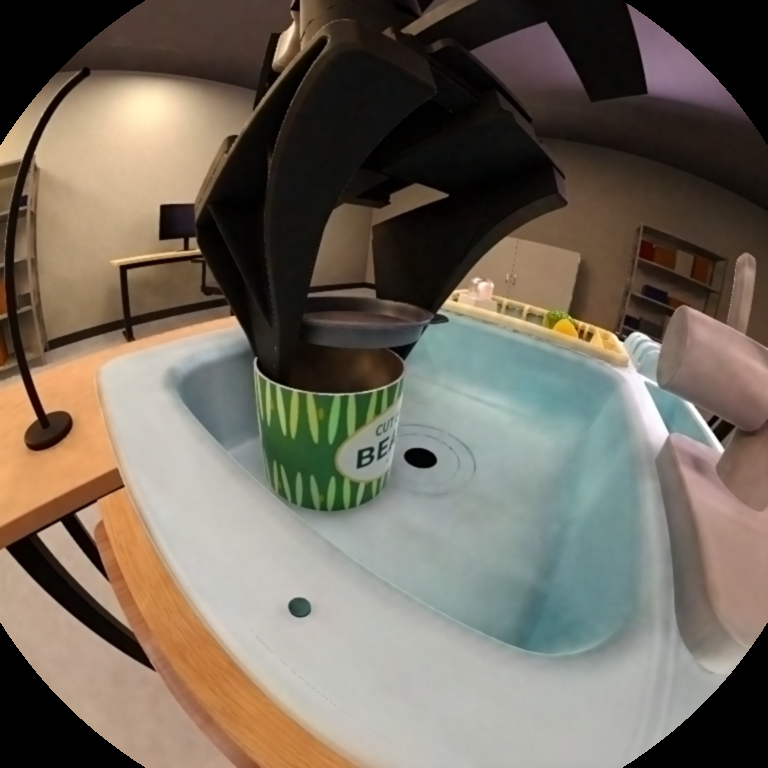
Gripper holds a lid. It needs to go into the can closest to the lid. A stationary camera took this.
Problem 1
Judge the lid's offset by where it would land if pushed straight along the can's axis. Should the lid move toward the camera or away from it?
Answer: toward
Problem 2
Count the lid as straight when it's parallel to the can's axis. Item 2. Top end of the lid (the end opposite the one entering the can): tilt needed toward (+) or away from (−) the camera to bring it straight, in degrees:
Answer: 2.6°
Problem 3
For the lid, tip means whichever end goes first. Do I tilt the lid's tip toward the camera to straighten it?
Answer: No.
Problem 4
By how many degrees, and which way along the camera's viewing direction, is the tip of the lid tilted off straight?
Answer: 2.6° toward the camera
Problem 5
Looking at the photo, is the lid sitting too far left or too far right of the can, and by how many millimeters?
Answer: Too far right, 8.3 mm
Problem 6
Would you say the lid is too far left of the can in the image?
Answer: No
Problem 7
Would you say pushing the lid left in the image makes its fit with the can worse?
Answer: No
